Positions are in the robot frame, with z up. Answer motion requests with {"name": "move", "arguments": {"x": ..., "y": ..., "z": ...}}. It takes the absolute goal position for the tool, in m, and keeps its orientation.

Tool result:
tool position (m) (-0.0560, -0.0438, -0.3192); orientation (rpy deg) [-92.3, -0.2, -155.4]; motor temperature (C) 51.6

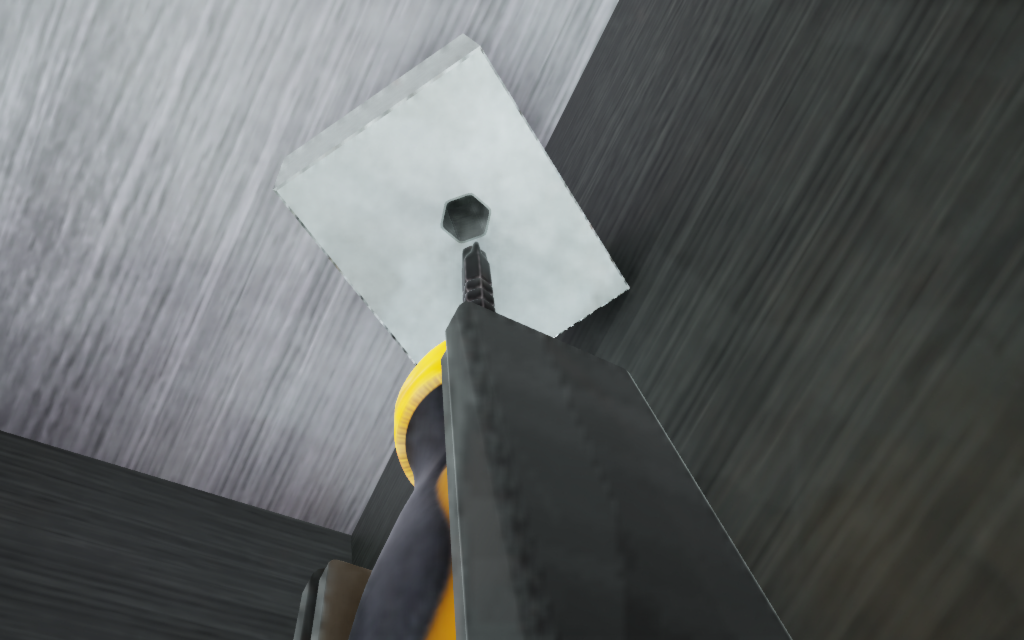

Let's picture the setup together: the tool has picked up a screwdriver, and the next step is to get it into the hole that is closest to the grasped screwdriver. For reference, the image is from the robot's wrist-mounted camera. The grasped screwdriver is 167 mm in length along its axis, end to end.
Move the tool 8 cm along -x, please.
{"name": "move", "arguments": {"x": -0.1360, "y": -0.0438, "z": -0.3192}}
